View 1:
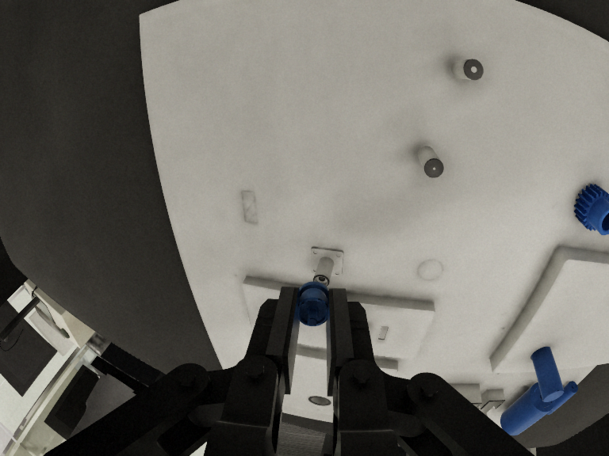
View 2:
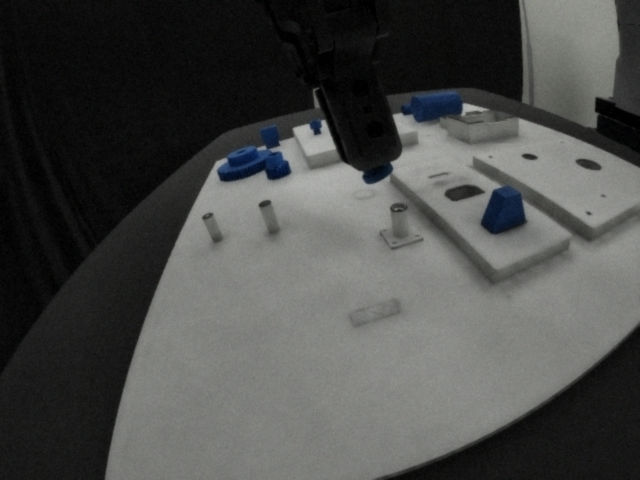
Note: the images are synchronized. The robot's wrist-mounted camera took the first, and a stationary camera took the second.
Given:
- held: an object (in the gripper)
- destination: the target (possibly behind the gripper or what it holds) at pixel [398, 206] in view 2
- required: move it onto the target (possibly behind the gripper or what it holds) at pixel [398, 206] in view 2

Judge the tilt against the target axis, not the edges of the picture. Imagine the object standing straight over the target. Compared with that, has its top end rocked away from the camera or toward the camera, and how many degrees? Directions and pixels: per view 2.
Away from the camera, 3 degrees.
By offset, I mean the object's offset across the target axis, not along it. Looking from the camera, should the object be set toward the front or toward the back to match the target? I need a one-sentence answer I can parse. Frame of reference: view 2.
It should be set toward the back.
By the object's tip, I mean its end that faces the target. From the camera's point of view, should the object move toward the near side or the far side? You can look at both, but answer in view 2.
Toward the far side.
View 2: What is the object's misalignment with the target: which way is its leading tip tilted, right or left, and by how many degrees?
Right, 21 degrees
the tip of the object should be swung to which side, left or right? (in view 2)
left
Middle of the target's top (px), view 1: (321, 281)
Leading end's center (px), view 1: (313, 295)
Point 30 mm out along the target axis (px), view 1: (307, 327)
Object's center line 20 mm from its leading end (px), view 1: (312, 319)
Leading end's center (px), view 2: (379, 175)
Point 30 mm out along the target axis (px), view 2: (391, 146)
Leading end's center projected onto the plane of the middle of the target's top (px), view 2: (384, 210)
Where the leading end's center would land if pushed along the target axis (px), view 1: (321, 270)
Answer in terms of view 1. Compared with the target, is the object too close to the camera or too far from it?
Too close
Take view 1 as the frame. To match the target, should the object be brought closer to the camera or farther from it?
Farther
